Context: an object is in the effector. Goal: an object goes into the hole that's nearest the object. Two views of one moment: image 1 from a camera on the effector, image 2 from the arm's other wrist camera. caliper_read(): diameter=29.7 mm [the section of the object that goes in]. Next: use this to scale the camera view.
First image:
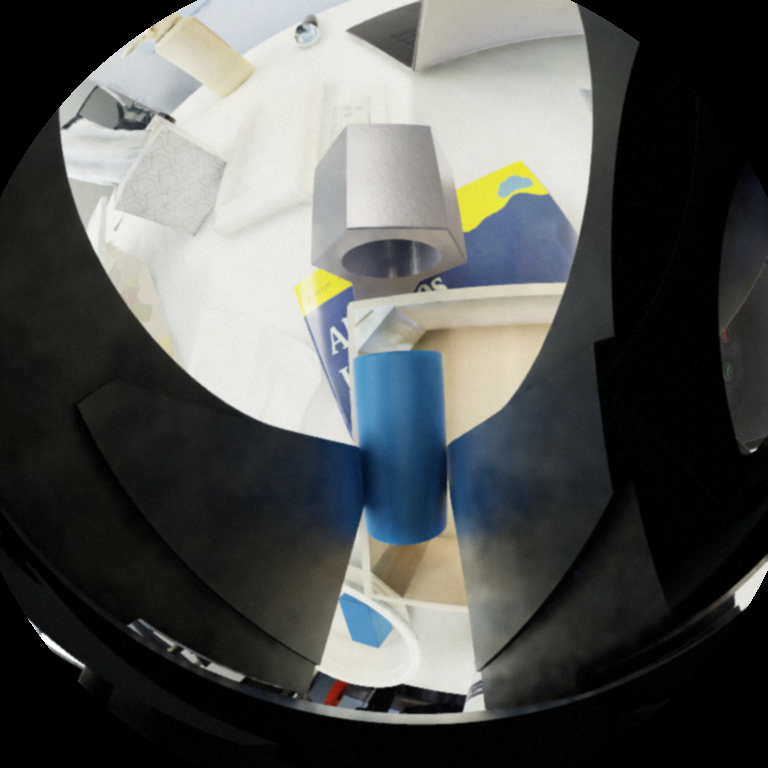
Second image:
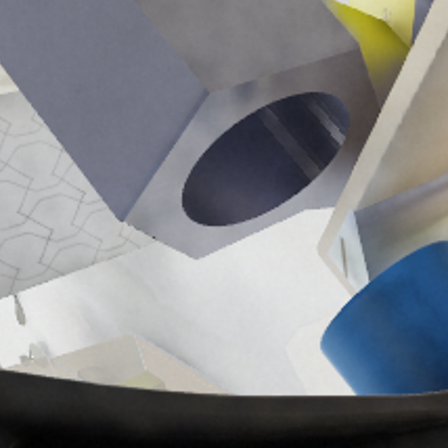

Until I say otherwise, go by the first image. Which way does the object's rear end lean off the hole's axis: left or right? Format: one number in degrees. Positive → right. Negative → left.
1
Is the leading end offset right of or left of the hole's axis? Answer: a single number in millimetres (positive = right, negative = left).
0.2
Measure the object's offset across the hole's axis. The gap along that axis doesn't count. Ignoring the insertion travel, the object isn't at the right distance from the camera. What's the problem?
It's too far from the camera.
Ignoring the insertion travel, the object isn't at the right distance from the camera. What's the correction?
Bring it closer to the camera.
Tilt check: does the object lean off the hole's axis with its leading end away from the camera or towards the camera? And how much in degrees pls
0 degrees
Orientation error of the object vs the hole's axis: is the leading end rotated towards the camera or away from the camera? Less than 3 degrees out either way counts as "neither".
neither
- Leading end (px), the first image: (397, 354)
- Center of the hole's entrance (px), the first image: (391, 261)
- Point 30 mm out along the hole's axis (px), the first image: (396, 349)
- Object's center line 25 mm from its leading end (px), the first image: (401, 430)
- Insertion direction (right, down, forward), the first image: [-0.05, -1.00, -0.02]
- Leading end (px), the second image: (388, 294)
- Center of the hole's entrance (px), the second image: (271, 163)
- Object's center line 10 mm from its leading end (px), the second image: (424, 337)
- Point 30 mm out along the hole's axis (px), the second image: (374, 290)
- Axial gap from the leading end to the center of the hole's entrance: 31.7 mm
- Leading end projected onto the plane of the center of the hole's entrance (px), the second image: (279, 161)
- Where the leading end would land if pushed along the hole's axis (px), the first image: (391, 263)
